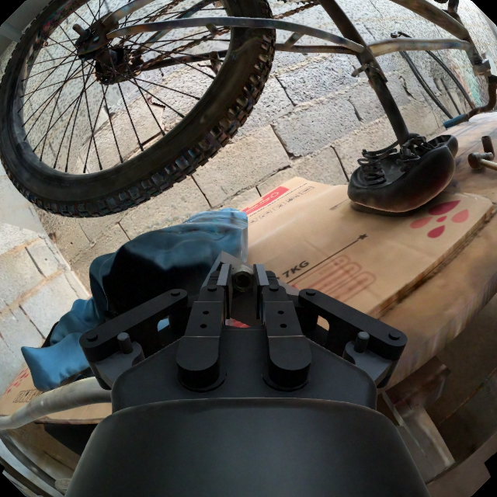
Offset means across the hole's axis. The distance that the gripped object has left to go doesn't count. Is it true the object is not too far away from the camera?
Yes

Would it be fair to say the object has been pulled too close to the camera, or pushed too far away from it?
pulled

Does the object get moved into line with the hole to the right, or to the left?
left

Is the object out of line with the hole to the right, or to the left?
right

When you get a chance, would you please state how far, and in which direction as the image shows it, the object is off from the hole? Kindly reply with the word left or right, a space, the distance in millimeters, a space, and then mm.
right 9 mm
